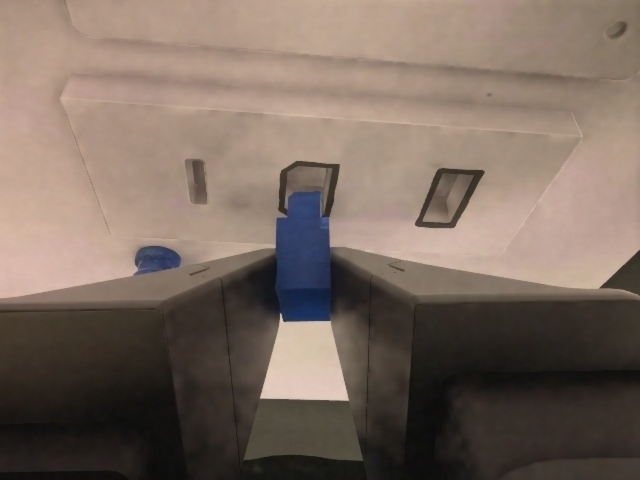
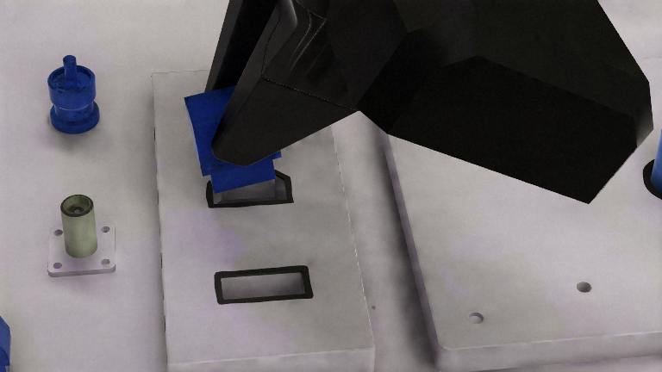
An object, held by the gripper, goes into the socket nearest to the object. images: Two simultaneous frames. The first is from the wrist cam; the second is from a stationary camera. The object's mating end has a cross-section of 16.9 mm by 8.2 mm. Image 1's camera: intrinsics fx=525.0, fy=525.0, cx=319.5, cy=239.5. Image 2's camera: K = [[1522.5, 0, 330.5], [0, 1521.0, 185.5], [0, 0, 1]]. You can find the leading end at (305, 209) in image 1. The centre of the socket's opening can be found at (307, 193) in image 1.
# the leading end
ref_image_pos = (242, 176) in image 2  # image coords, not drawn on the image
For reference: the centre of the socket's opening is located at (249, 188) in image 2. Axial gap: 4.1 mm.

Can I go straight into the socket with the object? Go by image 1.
No. Swing the object's back end 7° to the near side, pivoting on its leading end. Roll it 8° clockwise, as seen from its back end. Move the object 1.7 mm to the near side. Then guide it straight in.
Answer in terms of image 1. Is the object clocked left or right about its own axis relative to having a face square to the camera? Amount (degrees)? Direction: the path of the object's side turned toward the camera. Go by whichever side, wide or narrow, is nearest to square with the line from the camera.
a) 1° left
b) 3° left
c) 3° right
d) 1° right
b
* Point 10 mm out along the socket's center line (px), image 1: (306, 224)
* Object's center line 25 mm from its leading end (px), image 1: (304, 301)
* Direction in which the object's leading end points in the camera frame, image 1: [0.00, -0.88, 0.48]
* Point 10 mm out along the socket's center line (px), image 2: (248, 160)
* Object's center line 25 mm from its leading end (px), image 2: (228, 105)
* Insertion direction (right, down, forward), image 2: [-0.02, 0.75, 0.66]
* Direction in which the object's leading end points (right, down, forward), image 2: [0.10, 0.73, 0.67]
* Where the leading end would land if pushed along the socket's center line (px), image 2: (242, 188)
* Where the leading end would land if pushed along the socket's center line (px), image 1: (305, 197)
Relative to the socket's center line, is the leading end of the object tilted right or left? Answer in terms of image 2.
Right
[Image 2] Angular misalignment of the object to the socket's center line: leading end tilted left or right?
Right
